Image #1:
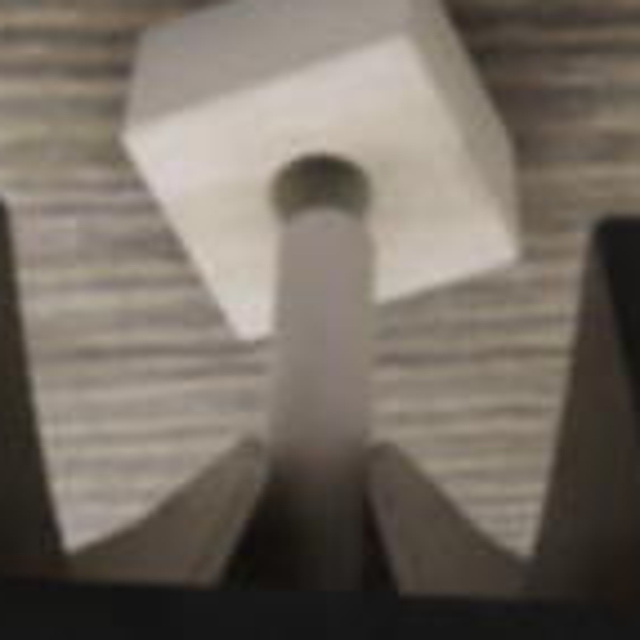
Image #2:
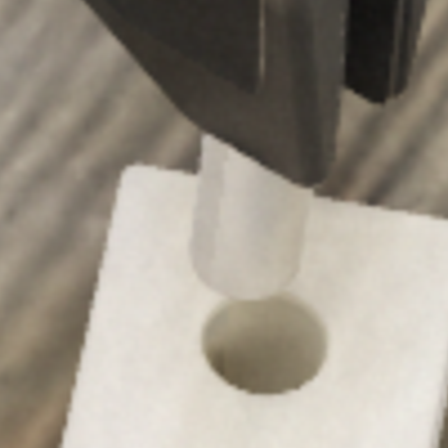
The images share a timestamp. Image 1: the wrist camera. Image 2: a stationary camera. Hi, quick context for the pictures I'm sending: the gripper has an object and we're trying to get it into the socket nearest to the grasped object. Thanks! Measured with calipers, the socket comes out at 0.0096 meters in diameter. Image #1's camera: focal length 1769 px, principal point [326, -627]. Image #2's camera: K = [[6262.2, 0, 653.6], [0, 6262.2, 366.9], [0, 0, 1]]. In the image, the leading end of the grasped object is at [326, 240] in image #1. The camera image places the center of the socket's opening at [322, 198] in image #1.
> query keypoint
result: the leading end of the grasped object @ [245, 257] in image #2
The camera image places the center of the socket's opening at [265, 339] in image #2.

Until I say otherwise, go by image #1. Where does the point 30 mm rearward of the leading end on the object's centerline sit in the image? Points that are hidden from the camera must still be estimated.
[311, 562]
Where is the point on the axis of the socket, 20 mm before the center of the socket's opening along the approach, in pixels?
[313, 379]
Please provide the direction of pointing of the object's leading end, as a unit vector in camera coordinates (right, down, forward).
[0.04, -0.35, 0.94]
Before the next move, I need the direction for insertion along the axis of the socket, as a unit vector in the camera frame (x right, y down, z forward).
[0.04, -0.33, 0.94]
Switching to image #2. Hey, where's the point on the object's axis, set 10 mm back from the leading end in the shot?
[254, 184]
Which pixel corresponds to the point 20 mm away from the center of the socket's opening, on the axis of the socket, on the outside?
[281, 192]
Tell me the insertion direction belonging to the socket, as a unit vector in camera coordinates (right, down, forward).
[-0.11, 0.56, 0.82]
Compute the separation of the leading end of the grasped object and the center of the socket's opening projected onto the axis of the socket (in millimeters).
8.0 mm
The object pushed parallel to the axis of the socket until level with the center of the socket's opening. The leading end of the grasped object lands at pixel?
[239, 315]
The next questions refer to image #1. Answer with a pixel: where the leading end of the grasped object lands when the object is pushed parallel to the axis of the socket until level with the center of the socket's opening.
[329, 174]
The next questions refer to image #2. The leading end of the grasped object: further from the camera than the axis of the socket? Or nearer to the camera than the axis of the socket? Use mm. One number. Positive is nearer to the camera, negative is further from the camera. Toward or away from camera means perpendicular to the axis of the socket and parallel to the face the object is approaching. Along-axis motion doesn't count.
-2.0
